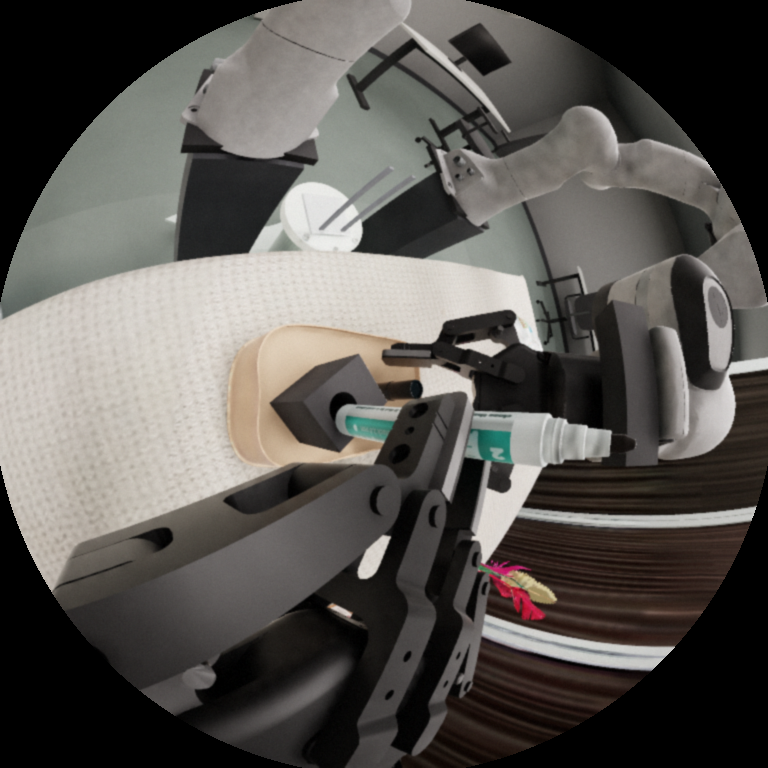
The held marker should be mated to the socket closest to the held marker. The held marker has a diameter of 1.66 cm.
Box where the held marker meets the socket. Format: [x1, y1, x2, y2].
[310, 370, 410, 470]
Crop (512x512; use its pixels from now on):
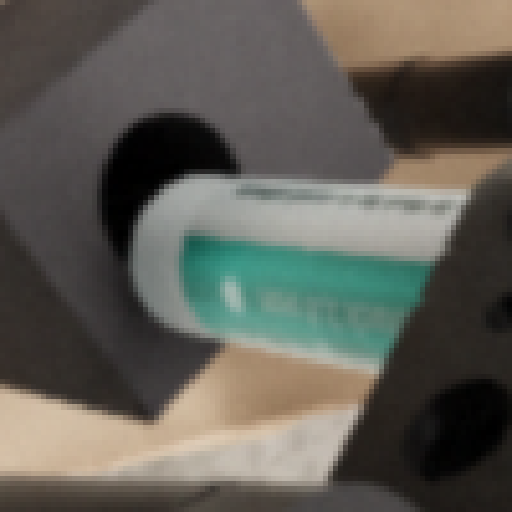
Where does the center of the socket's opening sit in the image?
(174,198)
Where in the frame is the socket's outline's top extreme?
(175,112)
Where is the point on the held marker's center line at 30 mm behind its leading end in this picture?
(383,279)
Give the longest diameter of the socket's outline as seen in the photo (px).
172 px
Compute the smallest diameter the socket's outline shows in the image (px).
143 px
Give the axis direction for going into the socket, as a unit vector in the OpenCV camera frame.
[-0.66, 0.08, 0.74]
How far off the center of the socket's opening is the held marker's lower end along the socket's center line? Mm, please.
0.8 mm
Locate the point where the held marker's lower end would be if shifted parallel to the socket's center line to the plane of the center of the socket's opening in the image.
(192,253)
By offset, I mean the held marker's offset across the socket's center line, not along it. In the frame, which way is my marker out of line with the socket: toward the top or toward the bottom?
bottom
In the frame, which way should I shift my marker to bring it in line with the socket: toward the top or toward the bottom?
top
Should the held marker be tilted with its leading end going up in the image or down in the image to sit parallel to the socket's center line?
Down
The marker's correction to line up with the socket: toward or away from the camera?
Toward
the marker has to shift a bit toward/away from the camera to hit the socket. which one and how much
toward, 2.4 mm
